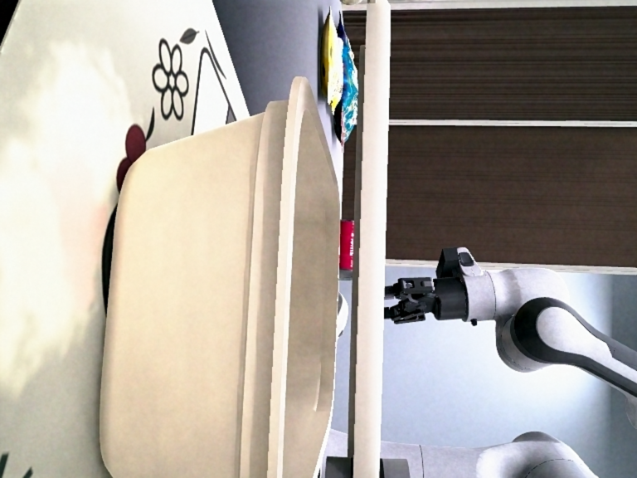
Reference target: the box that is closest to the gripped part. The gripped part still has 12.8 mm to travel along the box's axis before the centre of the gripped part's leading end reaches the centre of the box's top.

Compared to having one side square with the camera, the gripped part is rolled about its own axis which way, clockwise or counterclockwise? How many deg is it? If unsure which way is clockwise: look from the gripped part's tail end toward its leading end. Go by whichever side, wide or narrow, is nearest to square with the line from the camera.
2° clockwise
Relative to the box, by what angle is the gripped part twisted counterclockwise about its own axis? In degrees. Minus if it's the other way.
2
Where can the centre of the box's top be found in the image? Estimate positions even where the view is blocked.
(323, 309)
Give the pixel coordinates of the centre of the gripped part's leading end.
(359, 261)
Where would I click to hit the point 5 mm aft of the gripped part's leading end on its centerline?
(372, 261)
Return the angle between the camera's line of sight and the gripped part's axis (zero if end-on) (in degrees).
89
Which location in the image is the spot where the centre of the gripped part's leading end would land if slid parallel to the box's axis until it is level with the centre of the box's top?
(325, 259)
